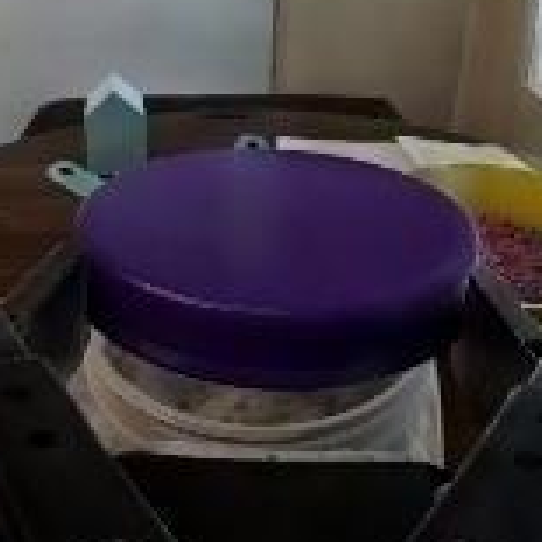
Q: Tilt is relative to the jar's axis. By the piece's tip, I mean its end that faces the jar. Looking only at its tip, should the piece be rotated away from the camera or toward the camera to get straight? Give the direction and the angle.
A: Away from the camera, 6°

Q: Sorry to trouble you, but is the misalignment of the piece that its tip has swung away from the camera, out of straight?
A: No

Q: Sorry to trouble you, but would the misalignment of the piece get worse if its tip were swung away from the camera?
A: No

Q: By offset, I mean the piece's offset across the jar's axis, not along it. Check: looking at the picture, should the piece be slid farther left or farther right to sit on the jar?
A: Farther left

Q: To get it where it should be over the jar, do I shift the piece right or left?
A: left

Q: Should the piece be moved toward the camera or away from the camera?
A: away from the camera

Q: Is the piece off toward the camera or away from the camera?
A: toward the camera

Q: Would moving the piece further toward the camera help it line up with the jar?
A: No
